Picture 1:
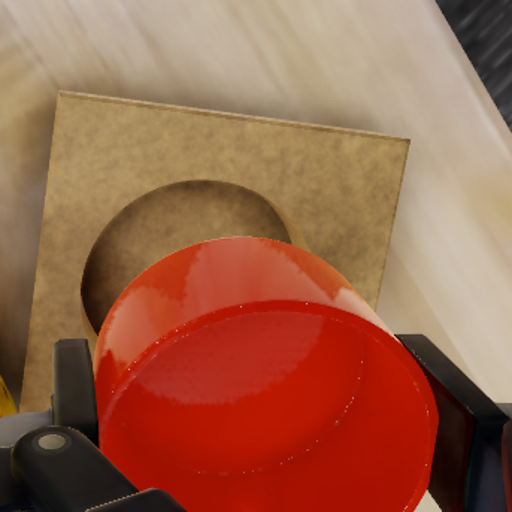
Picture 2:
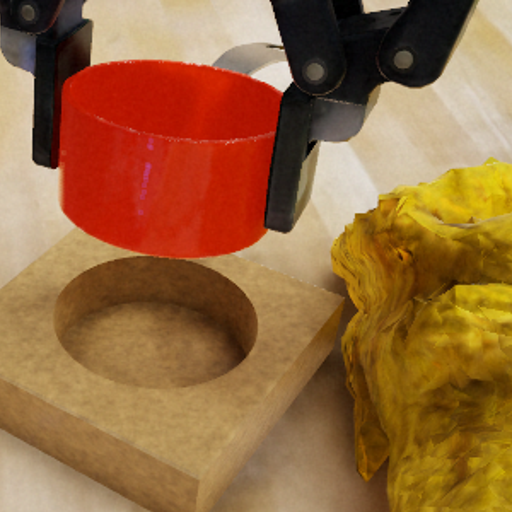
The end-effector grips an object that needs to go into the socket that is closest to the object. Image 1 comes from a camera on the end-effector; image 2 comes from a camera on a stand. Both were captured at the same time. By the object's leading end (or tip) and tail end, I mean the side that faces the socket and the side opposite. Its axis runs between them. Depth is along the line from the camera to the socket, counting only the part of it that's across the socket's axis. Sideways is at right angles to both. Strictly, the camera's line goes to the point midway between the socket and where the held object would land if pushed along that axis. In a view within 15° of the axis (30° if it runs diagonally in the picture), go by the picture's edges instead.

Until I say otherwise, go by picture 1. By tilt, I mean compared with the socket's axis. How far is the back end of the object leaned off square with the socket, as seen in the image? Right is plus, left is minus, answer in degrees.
-5°
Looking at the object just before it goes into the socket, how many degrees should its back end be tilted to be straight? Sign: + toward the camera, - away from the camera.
+8°
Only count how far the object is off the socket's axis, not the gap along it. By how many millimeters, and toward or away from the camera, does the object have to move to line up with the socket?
4 mm toward the camera.
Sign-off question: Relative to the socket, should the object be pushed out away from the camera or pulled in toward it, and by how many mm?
In toward the camera, 4 mm
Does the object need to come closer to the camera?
Yes.
